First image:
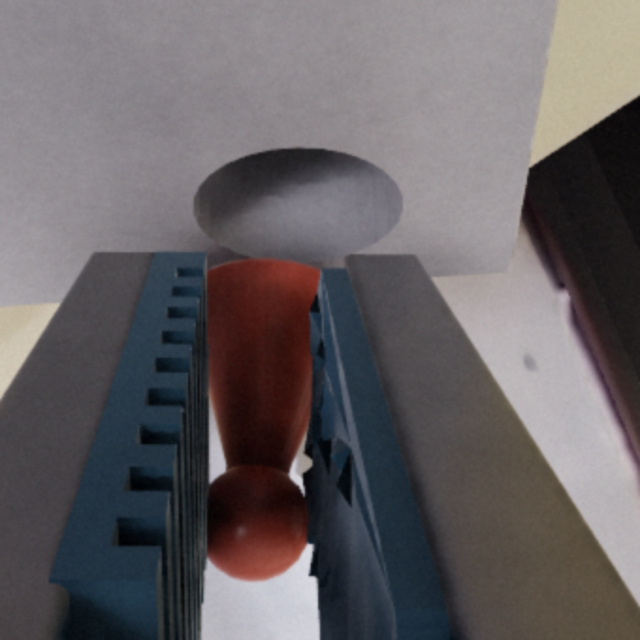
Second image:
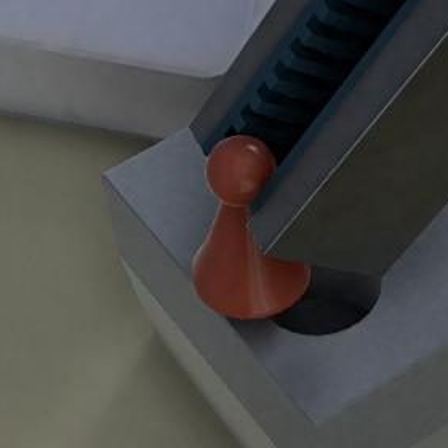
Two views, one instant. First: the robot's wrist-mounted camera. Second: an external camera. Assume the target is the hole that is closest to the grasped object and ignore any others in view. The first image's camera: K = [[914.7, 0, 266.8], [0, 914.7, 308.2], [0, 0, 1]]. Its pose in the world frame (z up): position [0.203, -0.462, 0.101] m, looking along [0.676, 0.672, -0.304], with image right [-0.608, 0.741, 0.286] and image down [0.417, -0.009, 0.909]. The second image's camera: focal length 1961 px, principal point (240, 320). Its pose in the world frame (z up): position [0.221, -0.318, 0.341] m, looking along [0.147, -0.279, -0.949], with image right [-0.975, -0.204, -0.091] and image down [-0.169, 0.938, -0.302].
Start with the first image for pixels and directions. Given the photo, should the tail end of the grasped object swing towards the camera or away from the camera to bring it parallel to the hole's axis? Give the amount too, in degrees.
3 degrees away
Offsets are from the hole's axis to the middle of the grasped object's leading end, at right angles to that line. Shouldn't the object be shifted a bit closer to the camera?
Yes
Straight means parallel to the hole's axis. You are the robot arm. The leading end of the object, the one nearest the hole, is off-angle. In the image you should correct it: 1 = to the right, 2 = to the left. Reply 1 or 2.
2
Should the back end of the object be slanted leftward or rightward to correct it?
It should be slanted rightward.
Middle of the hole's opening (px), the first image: (297, 211)
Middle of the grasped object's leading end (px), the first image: (271, 302)
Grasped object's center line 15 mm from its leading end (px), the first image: (259, 449)
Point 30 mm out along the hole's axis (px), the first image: (302, 550)
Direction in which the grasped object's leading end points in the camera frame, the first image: [0.07, -0.87, 0.49]
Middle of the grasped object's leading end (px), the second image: (251, 277)
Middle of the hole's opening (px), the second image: (317, 283)
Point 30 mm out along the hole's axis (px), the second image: (304, 148)
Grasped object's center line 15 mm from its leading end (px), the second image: (244, 204)
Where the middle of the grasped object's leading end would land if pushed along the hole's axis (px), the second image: (254, 296)
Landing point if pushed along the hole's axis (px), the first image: (271, 261)
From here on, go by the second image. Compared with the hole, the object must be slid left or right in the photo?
Right
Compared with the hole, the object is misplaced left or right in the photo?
Left
